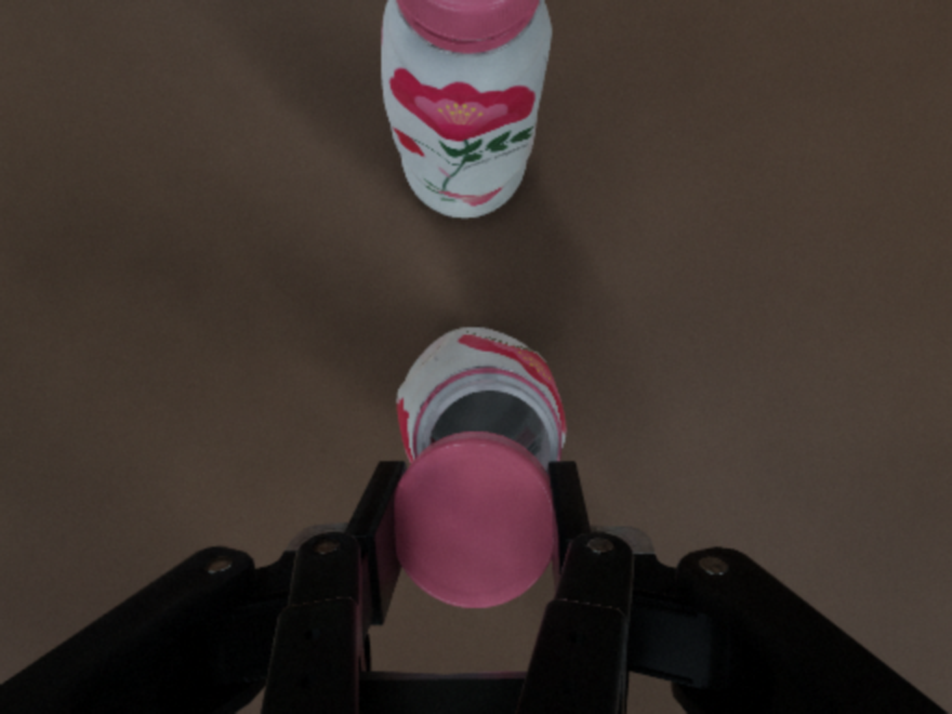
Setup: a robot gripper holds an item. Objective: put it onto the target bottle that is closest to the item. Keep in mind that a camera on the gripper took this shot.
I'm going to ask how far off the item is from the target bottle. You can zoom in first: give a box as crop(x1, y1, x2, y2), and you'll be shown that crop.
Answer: crop(310, 234, 790, 714)
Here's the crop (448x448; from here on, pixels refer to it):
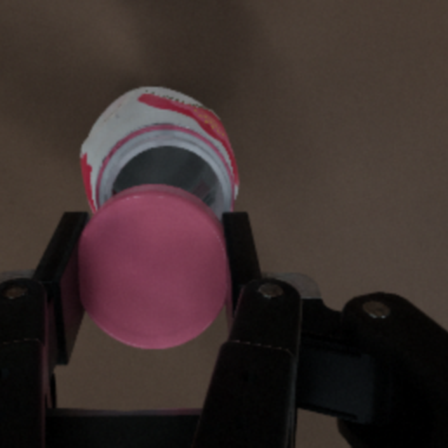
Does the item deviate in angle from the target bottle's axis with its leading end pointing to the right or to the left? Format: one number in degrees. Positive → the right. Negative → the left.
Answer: 4.9
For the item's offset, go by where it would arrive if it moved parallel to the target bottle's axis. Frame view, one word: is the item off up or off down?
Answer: down
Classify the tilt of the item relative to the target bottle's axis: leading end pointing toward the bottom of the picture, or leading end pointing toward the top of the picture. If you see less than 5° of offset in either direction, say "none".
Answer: none
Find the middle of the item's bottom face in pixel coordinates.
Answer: (154, 259)
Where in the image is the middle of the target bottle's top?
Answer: (167, 202)
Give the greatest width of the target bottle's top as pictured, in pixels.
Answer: 129
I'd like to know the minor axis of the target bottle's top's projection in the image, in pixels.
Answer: 126
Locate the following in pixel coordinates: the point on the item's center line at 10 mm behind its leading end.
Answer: (152, 269)
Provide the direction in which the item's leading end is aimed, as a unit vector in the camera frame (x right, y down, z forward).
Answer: [0.06, -0.01, 1.00]
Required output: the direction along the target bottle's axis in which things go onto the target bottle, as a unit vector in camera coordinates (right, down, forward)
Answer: [-0.02, -0.03, 1.00]
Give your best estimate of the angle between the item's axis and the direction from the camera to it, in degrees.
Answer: 14.6
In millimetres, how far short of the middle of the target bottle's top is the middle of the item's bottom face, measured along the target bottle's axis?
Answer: Hard to tell when looking along the axis: about 0 to 13 mm. A side view would help.
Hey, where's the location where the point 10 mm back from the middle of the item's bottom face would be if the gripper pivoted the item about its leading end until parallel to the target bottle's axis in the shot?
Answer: (155, 270)
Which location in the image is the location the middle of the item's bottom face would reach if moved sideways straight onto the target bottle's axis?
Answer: (167, 204)
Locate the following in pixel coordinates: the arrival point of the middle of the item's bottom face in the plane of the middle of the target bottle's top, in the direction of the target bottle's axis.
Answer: (154, 256)
